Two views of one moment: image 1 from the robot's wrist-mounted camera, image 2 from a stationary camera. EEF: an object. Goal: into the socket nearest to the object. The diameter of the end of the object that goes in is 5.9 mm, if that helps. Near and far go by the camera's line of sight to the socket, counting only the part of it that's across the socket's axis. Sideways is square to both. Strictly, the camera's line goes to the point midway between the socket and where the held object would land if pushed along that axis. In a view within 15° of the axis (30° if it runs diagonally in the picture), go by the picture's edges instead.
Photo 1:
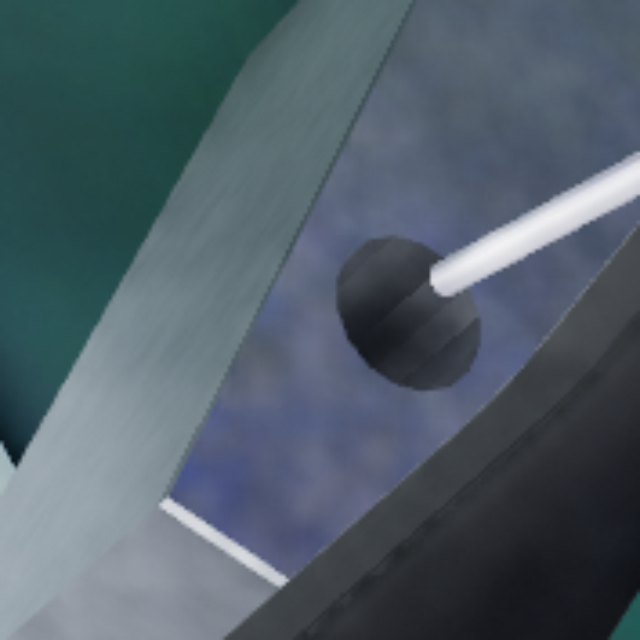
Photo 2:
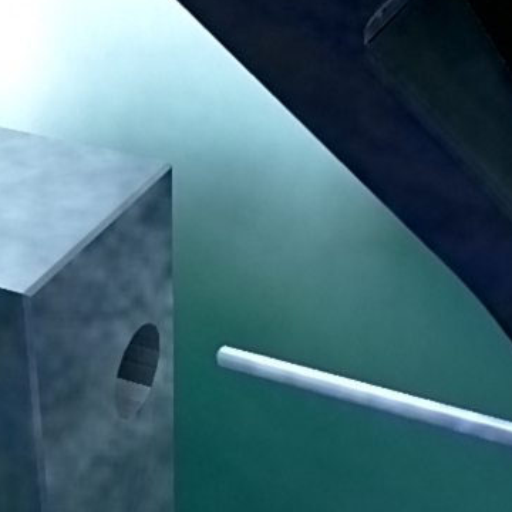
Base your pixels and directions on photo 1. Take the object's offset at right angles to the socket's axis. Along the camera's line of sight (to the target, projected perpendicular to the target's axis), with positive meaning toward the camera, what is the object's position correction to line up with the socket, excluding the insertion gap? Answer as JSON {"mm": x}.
{"mm": -4.5}

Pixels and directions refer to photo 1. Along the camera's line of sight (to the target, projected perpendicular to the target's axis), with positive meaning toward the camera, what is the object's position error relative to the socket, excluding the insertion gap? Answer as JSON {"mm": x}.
{"mm": 4.5}

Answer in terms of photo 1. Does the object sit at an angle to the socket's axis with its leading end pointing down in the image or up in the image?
up

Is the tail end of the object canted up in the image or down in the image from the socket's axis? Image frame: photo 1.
down
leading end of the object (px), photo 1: (440, 281)
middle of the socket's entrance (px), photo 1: (409, 312)
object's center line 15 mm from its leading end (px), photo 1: (573, 207)
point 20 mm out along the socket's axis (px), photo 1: (559, 182)
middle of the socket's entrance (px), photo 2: (138, 370)
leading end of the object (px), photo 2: (219, 355)
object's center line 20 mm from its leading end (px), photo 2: (380, 399)
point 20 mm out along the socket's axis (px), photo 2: (294, 414)
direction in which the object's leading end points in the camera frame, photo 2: [-0.89, -0.16, 0.44]
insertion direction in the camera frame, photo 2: [-0.93, -0.19, 0.31]
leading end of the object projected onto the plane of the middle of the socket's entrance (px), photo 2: (144, 334)
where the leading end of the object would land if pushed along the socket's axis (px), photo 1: (369, 342)
